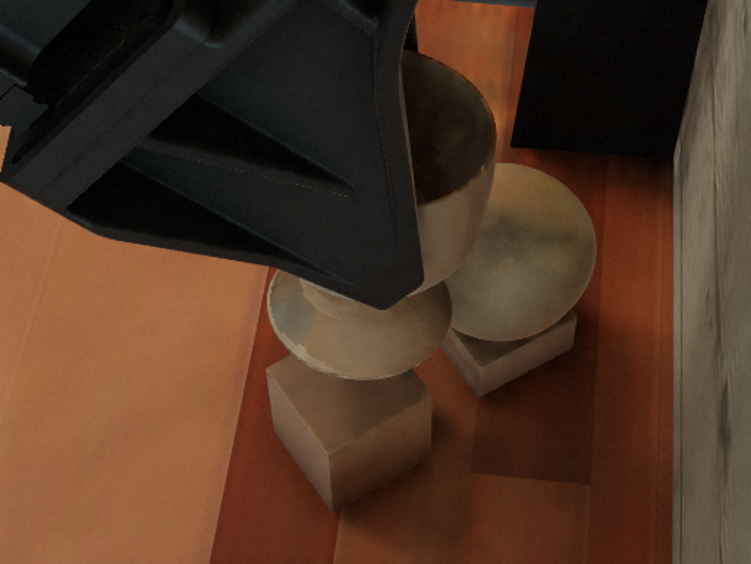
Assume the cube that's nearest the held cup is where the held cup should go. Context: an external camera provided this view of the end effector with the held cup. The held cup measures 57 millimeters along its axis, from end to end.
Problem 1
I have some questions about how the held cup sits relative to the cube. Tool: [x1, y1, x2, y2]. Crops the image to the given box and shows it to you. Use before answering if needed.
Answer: [140, 160, 540, 560]
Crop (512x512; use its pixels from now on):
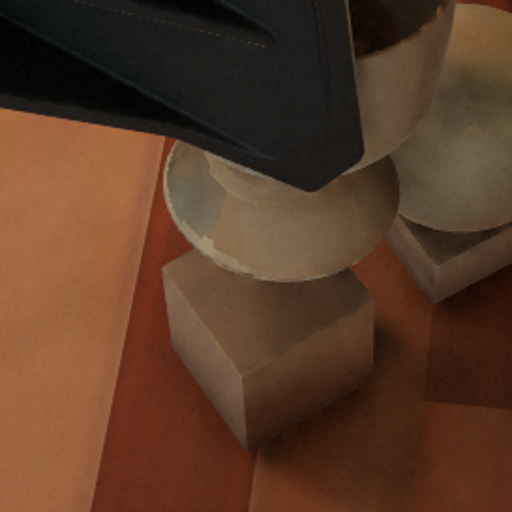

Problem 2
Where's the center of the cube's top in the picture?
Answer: [266, 282]

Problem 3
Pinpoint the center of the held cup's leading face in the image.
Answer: [281, 191]

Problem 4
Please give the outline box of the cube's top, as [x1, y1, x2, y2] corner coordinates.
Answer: [158, 192, 376, 378]

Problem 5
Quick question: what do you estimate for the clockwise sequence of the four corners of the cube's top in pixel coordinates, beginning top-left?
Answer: [158, 264], [293, 192], [376, 301], [238, 378]

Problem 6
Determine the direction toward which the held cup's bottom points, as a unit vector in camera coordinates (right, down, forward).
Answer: [-0.07, 0.65, 0.76]

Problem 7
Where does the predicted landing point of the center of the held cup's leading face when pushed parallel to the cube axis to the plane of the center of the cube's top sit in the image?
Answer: [284, 263]

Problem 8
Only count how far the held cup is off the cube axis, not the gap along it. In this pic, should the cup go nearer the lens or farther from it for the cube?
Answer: Nearer

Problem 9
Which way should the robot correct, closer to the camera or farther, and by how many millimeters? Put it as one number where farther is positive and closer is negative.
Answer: -4.0 mm

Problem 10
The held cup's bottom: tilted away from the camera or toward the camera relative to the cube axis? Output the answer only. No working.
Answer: toward

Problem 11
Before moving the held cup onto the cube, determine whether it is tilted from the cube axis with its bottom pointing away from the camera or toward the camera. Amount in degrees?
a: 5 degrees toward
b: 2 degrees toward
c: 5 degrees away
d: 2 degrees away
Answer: a
